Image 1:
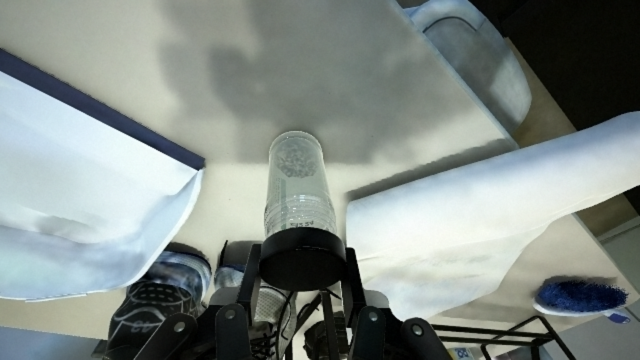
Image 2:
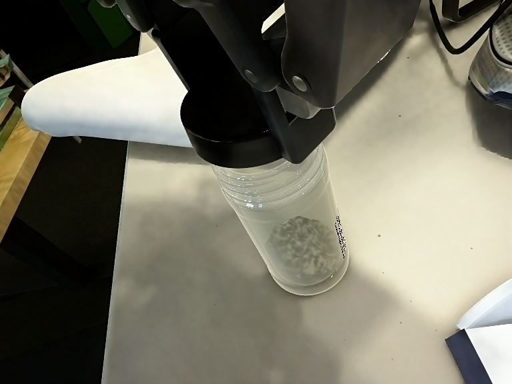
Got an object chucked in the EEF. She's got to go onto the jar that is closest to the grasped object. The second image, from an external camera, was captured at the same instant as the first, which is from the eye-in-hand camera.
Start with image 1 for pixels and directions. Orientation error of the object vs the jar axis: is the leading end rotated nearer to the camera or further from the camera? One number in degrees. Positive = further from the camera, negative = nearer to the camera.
-4

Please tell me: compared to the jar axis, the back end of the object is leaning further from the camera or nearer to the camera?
further

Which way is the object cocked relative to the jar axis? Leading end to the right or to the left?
right

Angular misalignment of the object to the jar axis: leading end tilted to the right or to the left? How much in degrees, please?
right, 3°
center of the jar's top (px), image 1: [301, 240]
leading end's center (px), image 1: [303, 252]
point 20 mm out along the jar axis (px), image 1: [303, 269]
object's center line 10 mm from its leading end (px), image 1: [303, 267]
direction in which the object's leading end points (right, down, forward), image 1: [-0.05, -0.68, 0.73]
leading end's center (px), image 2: [252, 121]
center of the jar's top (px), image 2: [259, 137]
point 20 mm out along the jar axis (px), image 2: [243, 97]
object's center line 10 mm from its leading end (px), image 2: [246, 100]
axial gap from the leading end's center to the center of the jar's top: 8.5 mm
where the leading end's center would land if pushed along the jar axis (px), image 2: [259, 137]
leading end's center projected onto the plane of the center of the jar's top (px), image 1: [302, 240]
